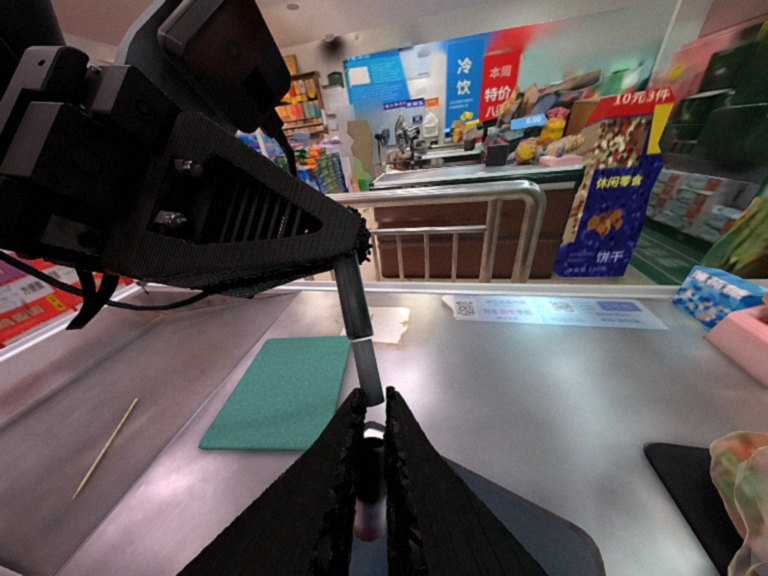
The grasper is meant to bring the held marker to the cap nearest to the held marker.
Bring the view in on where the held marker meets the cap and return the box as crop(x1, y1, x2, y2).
crop(300, 310, 460, 470)
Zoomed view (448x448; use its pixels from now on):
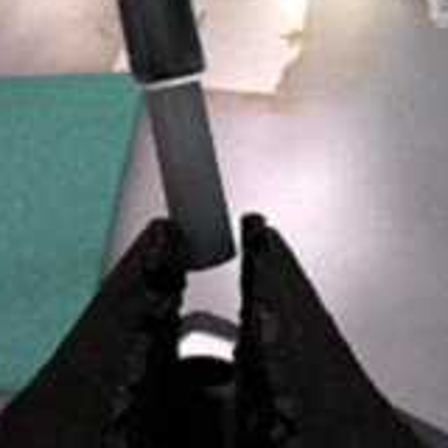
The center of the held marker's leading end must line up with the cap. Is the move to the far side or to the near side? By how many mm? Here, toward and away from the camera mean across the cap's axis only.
near side, 4 mm
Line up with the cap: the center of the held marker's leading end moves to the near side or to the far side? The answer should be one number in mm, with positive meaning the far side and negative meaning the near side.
-4
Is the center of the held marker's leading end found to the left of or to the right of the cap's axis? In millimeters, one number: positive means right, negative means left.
0
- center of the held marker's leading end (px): (208, 261)
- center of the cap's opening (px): (202, 371)
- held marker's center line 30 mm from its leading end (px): (162, 38)
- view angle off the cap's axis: 68°
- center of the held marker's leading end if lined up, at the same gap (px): (206, 269)
